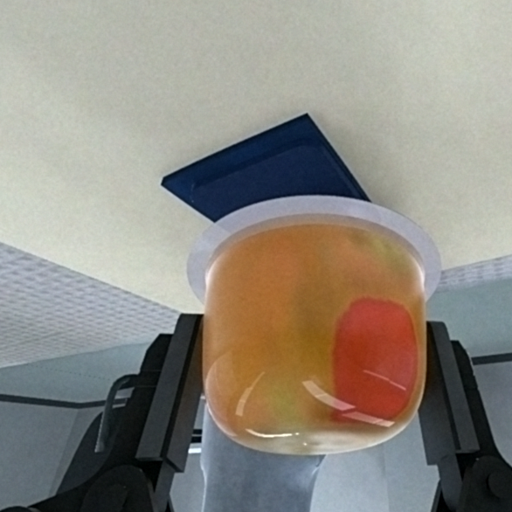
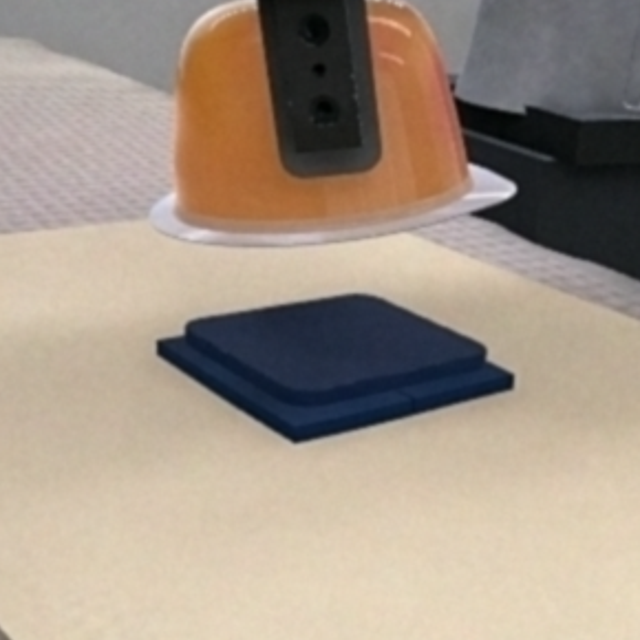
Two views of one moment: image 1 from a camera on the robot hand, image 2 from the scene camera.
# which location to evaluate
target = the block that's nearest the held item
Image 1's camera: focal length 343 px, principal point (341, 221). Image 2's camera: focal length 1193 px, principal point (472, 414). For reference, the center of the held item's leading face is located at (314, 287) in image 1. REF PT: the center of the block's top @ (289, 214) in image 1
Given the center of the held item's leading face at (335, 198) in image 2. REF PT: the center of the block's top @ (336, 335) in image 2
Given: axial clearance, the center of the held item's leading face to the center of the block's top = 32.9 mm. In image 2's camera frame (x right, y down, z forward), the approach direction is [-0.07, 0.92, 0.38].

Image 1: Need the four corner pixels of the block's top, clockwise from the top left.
(179, 195), (312, 139), (381, 230), (275, 261)

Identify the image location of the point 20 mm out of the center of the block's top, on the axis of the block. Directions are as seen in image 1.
(287, 257)

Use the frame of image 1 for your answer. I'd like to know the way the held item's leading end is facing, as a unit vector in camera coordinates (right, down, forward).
[-0.04, -0.73, 0.68]

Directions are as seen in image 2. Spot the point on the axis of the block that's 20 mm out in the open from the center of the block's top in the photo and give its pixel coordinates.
(338, 259)

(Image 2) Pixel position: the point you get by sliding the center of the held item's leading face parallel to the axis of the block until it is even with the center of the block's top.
(331, 322)

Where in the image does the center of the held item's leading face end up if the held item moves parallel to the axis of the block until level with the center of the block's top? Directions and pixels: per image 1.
(315, 214)

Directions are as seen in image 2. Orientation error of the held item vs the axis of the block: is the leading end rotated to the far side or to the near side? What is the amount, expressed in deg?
1° to the far side

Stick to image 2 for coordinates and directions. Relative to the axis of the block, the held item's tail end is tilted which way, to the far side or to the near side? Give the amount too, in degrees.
1° to the near side

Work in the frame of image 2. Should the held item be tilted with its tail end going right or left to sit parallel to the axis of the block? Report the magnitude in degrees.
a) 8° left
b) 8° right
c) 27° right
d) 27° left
b

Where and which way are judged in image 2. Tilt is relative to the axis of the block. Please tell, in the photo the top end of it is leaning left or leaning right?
left

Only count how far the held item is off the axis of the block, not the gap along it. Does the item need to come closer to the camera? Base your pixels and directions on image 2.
Yes.

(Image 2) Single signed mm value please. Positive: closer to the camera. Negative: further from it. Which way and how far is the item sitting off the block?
-10.6

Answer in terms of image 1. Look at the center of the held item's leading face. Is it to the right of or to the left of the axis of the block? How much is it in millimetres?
10.7 mm right

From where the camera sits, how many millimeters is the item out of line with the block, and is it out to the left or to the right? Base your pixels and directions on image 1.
10.7 mm, to the right
